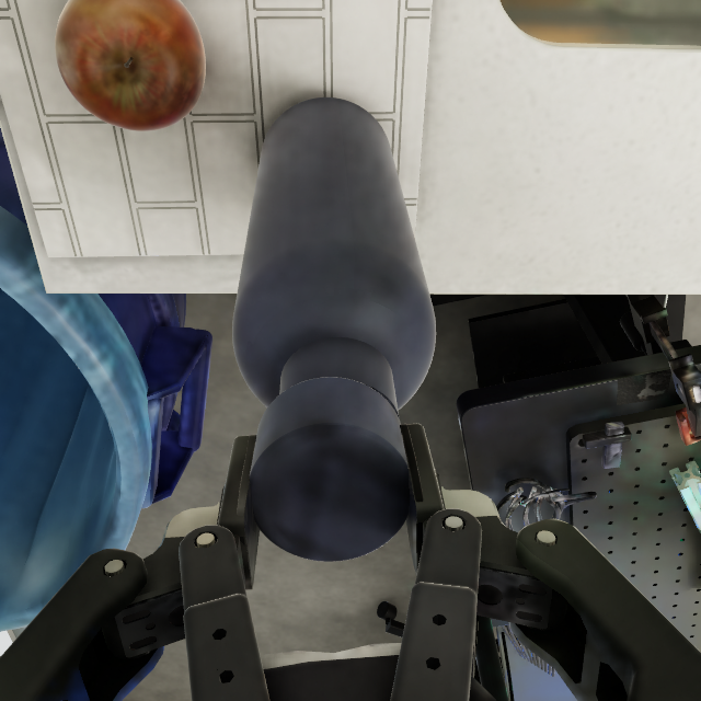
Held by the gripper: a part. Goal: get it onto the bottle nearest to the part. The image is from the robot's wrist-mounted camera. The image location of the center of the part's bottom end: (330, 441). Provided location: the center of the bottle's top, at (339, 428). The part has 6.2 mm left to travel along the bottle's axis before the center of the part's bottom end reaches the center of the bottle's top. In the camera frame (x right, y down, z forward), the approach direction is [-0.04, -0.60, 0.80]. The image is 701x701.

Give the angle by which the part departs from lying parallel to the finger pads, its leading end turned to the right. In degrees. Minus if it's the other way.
0

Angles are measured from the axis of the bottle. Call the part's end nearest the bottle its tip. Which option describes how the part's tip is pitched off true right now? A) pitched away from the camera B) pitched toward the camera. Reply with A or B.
A

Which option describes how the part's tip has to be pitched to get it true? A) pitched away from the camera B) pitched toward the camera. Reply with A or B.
B
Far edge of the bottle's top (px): (340, 470)
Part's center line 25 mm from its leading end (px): (330, 492)
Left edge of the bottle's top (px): (277, 430)
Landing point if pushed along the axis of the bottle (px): (329, 426)
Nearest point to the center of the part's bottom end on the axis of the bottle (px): (339, 442)
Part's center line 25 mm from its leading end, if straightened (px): (332, 508)
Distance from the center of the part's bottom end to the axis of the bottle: 2.9 mm
